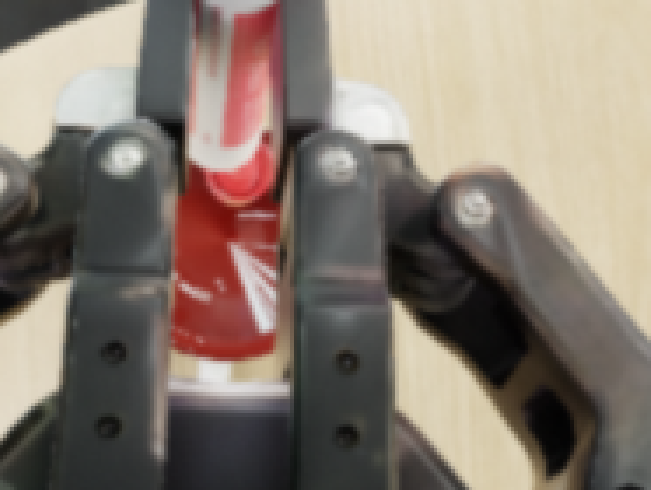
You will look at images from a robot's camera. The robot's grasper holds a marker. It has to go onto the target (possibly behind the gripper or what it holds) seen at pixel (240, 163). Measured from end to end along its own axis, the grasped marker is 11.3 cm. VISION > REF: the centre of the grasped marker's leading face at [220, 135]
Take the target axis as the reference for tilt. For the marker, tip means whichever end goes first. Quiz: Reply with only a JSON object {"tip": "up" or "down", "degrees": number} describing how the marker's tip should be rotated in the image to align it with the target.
{"tip": "up", "degrees": 7.2}

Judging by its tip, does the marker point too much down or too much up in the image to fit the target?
down

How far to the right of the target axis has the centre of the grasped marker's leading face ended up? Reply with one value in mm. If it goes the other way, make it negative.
-6.2

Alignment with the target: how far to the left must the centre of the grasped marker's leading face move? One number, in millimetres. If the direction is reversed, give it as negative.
-6.2
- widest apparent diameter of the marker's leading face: 79 px
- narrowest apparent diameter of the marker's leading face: 74 px
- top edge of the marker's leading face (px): [220, 98]
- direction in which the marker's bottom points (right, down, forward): [-0.02, 0.41, 0.91]
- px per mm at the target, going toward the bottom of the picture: 3.7

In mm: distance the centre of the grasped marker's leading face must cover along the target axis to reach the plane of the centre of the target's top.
Unclear when looking along the axis: about 31 to 59 mm. A side view would help.
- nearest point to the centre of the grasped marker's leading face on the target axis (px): [247, 134]
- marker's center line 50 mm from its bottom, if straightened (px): [227, 78]
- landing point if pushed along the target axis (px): [217, 163]
